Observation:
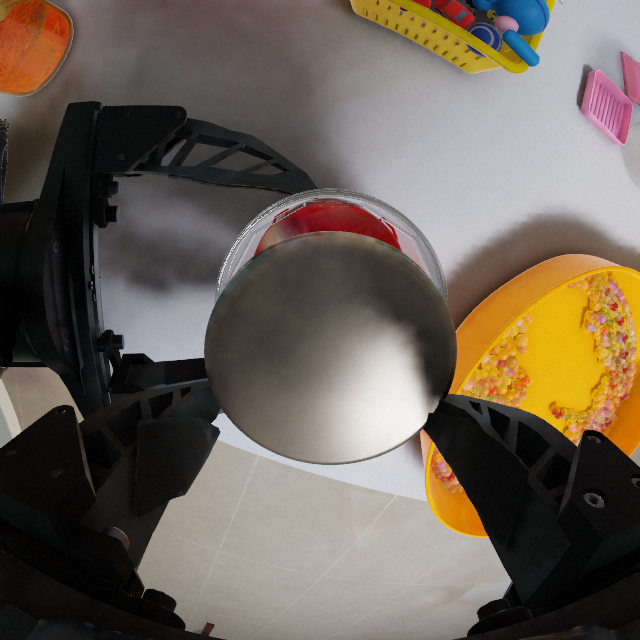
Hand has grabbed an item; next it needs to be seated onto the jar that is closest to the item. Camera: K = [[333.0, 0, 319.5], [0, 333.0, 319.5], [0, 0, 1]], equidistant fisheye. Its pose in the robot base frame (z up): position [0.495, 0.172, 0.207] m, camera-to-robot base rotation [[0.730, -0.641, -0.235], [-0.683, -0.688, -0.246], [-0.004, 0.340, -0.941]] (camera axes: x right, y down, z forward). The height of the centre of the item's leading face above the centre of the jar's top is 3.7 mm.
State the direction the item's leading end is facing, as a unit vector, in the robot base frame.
[0.02, -0.02, -1.00]

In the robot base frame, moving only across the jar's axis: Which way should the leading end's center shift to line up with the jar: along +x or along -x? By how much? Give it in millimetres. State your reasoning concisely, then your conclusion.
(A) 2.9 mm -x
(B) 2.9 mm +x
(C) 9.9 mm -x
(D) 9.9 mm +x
Move right ≈ 1.6 mm, along [0.78, -0.62, 0.00]
Move to the far side ≈ -14.0 mm, along [-0.62, -0.78, 0.00]
x: 1.6 × 0.78 + -14.0 × -0.62 = 9.9 mm
Answer: D

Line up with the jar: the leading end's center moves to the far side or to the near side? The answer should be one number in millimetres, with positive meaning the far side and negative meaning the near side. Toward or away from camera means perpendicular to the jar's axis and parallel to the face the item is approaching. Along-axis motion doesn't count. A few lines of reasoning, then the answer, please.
Leading end at [330, 358], jar at [332, 315]
Gap along the axis ≈ 3.7 mm
Pushed straight on, it lands at [330, 353]
Its miss has a component of 37.5 px to the far side
Scale that way ≈ 2.68 px/mm
Offset = 37.5 / 2.68 = 14.0 mm
Answer: -14.0

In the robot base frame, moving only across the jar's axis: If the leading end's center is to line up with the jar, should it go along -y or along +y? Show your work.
Move right ≈ 1.6 mm, along [0.78, -0.62, 0.00]
Move to the far side ≈ -14.0 mm, along [-0.62, -0.78, 0.00]
y: 1.6 × -0.62 + -14.0 × -0.78 = 9.9 mm
Answer: +y

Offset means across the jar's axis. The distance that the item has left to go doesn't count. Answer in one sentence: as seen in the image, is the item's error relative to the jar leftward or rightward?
Its error is leftward.

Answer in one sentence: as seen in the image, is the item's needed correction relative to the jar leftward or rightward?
Its needed correction is rightward.

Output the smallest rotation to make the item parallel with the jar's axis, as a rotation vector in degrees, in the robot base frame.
[1, 1, 0]

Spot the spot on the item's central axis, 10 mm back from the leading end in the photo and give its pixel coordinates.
[330, 372]

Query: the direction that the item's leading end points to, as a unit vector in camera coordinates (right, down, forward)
[0.03, -0.34, 0.94]

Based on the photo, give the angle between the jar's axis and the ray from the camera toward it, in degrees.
19

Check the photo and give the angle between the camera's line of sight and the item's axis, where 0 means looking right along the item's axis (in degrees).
26

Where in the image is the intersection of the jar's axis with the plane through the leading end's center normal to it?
[332, 319]

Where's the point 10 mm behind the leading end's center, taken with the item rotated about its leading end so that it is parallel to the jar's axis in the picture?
[331, 372]
